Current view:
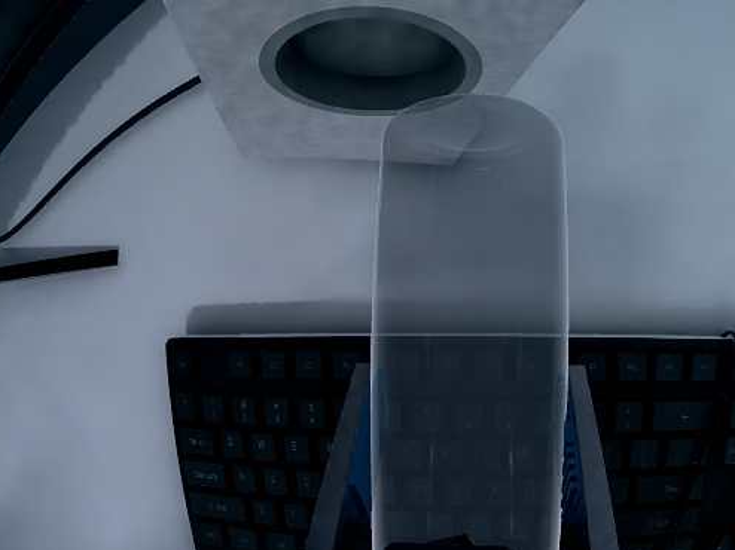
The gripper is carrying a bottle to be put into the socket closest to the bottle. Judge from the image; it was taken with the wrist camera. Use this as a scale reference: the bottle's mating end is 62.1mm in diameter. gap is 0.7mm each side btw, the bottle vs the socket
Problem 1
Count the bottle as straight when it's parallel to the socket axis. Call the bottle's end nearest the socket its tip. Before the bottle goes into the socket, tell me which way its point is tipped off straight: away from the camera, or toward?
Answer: Away
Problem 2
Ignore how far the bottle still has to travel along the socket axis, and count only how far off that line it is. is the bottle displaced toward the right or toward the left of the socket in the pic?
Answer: toward the right
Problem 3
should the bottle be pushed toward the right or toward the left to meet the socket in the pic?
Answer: toward the left
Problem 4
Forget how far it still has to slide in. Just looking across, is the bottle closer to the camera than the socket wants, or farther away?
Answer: farther away
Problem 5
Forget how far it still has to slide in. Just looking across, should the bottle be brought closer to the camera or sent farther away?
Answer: closer
